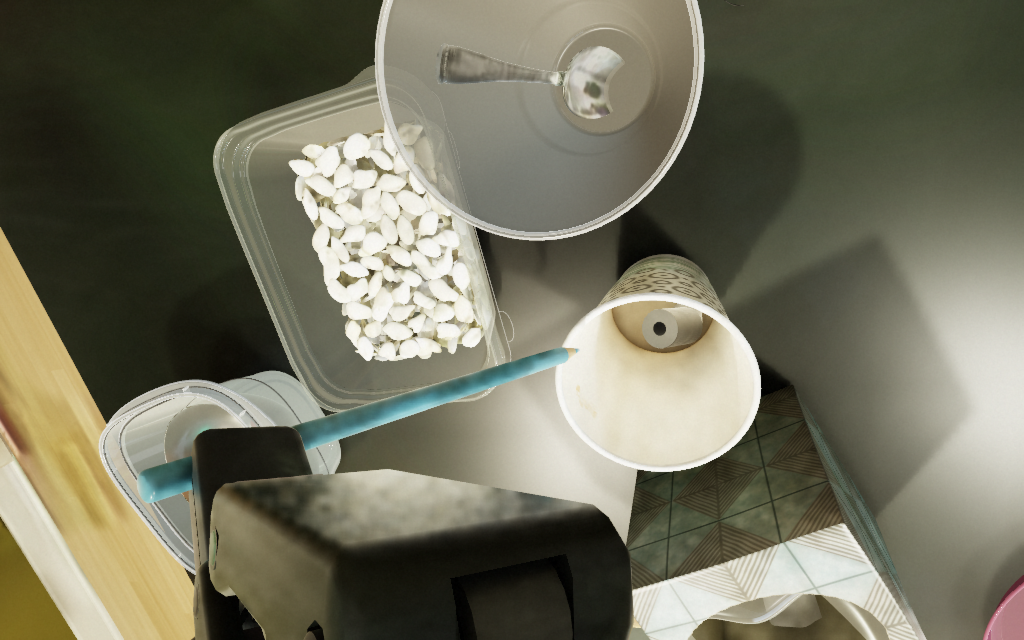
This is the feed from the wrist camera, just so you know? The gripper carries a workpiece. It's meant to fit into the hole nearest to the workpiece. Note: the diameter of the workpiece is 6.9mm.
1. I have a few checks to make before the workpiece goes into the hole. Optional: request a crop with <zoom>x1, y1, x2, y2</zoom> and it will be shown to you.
<zoom>490, 240, 700, 450</zoom>
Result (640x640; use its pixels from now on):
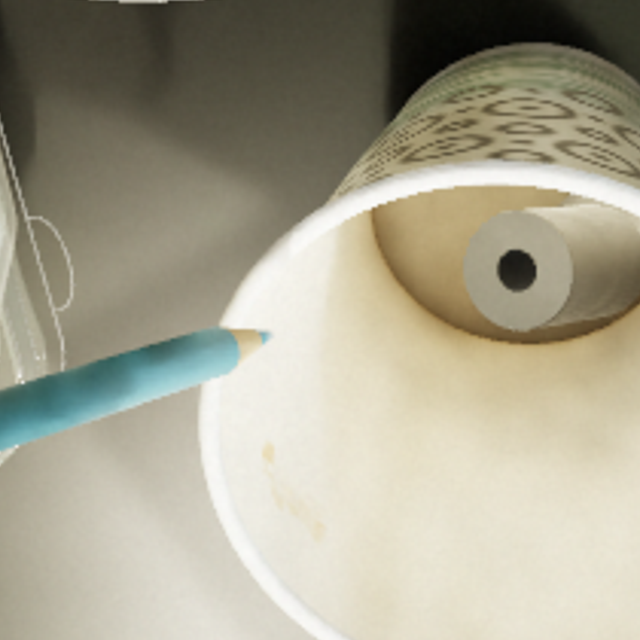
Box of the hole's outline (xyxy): [497, 249, 536, 291]
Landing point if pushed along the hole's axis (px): (524, 297)
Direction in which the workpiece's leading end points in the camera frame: [0.59, -0.12, 0.80]
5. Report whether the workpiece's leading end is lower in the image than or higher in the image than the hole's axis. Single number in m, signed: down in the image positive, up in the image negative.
0.0049
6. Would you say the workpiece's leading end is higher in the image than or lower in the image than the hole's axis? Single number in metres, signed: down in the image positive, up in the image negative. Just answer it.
0.0049
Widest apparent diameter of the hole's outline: 43 px
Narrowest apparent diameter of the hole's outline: 39 px
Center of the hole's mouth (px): (516, 270)
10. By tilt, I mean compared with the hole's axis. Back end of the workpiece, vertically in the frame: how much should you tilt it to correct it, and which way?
4.8°, up
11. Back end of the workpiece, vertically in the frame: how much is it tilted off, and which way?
4.8°, down
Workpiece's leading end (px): (270, 334)
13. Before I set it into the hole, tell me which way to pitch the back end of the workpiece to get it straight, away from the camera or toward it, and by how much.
Away from the camera by 3.7°
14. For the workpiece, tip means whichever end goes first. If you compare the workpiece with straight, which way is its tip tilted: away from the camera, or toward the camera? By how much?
Away from the camera, 3.7 degrees
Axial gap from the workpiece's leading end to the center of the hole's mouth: 0.0784 m
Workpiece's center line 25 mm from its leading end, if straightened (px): (163, 350)
